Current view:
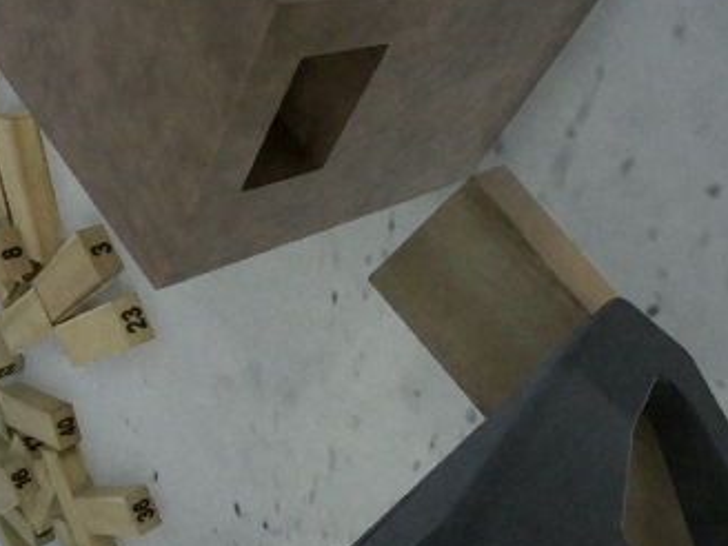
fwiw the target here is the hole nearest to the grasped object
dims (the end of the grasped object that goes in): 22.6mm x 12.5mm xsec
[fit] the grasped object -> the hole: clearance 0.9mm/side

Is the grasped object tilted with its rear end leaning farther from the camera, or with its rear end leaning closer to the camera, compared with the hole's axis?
Farther
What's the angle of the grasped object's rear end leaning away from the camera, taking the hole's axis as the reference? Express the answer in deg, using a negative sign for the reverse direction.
9
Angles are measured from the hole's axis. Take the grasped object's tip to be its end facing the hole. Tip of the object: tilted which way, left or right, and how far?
2° to the left
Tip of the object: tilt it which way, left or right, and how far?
2° to the right
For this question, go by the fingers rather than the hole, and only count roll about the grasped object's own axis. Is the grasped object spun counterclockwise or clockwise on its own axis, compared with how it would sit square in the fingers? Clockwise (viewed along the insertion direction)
Clockwise
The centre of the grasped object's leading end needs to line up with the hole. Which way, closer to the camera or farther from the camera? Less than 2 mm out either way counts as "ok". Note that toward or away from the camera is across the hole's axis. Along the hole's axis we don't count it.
Closer
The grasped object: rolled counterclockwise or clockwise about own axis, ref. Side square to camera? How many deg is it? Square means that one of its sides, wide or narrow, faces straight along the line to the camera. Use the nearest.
26 degrees counterclockwise
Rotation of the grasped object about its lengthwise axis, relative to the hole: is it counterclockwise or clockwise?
Clockwise
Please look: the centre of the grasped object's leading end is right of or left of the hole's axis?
Right
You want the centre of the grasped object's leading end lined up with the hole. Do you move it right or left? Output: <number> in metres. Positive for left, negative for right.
0.0043
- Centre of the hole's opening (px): (313, 120)
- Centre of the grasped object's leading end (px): (435, 220)
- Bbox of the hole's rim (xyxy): [239, 43, 390, 193]
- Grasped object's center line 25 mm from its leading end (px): (550, 354)
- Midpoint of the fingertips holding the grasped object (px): (593, 380)
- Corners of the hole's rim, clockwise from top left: (302, 56), (390, 43), (321, 169), (239, 193)
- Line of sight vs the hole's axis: 63 degrees
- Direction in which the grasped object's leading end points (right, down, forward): [-0.65, -0.76, 0.05]
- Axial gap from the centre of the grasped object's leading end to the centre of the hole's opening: 0.0165 m
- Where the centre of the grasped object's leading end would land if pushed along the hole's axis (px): (366, 136)
